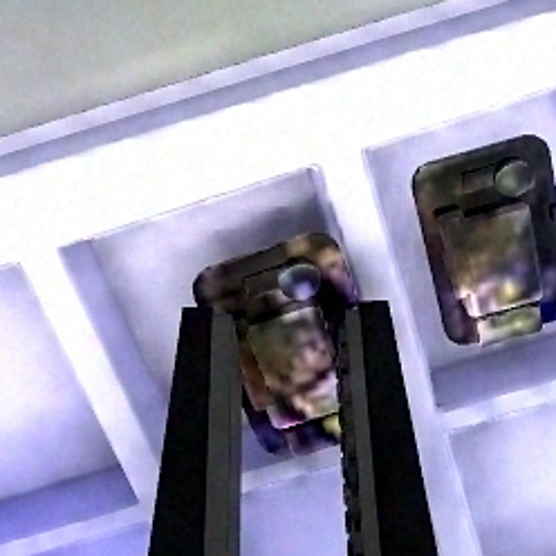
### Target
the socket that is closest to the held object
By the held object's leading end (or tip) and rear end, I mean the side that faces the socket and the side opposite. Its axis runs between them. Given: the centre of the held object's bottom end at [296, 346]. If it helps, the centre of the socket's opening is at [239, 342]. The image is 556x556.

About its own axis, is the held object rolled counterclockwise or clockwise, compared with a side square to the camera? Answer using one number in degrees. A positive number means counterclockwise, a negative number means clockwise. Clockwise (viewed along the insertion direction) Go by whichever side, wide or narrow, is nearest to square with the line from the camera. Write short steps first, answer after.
Across its leading end, its midline runs from [227, 369] to [367, 323]
Square to the camera, that would run from [223, 354] to [370, 339]
So it's rolled about 14° counterclockwise
=> +14
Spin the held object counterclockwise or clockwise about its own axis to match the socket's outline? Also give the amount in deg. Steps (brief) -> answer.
Across its leading end, its midline runs from [227, 369] to [367, 323]
Matched to the socket, that would run from [226, 368] to [367, 325]
So it's rolled about 2° counterclockwise
=> Clockwise, 2°
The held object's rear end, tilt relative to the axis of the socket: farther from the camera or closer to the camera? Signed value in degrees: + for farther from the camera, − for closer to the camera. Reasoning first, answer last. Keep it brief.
If it were straight, the held object would be seen about 30° from end-on
It's seen about 29° from end-on
Its rear end leans 30 - 29 = 1° closer to the camera, so its leading end points farther from the camera
=> -1
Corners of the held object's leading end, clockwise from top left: [185, 274], [331, 223], [399, 413], [265, 456]
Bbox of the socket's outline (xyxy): [55, 162, 402, 494]
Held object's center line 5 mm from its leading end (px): [298, 361]
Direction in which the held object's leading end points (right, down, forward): [-0.04, -0.34, 0.94]
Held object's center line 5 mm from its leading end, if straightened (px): [298, 361]
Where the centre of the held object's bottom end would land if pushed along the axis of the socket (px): [295, 335]
